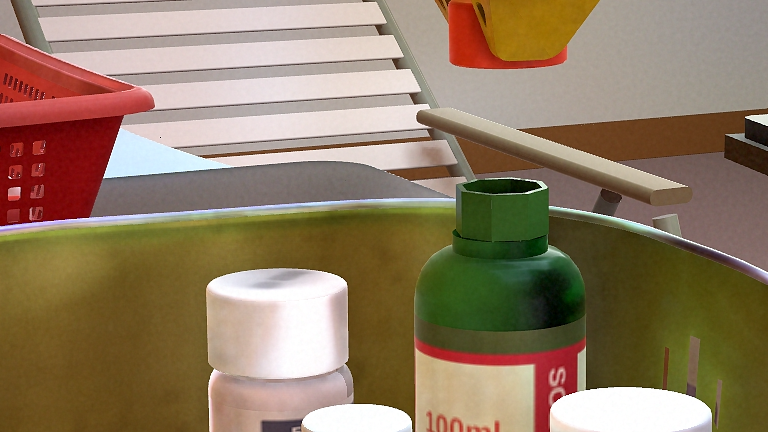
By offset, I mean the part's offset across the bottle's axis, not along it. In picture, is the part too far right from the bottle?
Yes

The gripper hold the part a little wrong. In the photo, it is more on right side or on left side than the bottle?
Right side

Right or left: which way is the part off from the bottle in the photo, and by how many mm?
Right, 1 mm
